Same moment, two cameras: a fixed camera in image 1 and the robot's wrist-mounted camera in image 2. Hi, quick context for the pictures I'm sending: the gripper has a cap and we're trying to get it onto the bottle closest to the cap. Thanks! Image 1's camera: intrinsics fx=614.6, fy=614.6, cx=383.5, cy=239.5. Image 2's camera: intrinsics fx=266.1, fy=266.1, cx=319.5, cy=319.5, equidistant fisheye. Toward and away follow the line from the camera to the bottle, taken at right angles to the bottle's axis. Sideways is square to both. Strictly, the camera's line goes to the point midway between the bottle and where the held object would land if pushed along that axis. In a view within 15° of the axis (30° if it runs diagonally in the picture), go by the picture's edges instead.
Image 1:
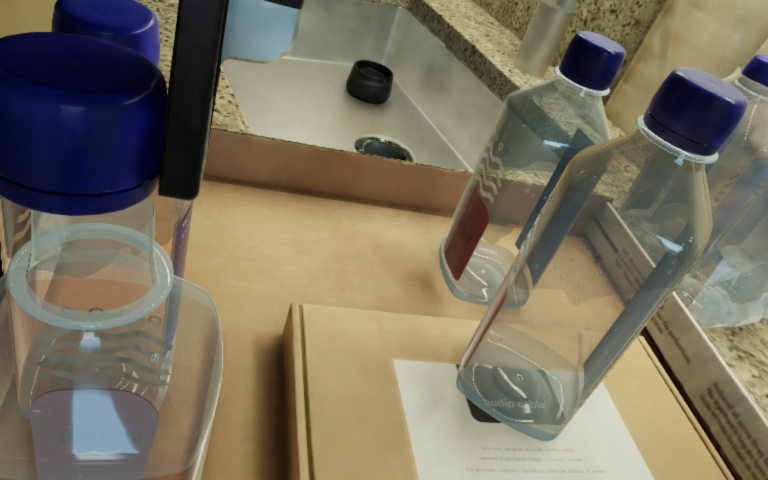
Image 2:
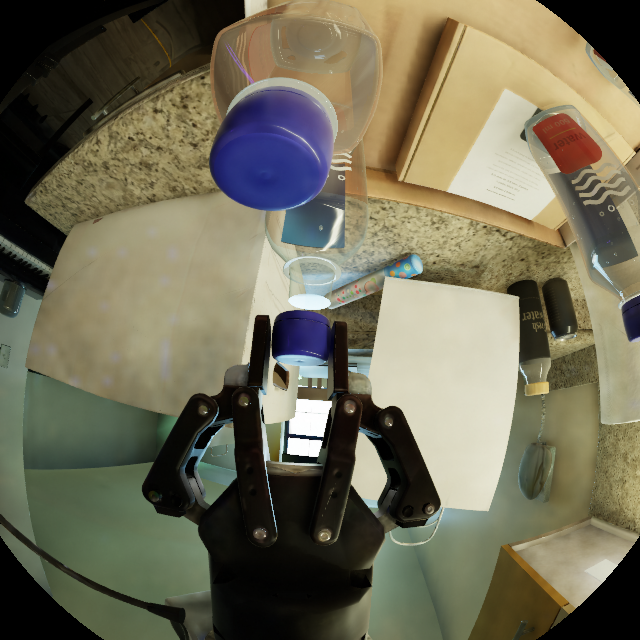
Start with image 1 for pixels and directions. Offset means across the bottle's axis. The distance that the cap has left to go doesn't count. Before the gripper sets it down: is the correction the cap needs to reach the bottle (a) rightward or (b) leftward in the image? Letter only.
a
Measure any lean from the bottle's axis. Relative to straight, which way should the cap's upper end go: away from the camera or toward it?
Its upper end should go toward the camera.
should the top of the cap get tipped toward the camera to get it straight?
yes
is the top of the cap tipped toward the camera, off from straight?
no
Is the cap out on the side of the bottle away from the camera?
No
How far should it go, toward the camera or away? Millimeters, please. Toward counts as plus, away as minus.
-2.5 mm
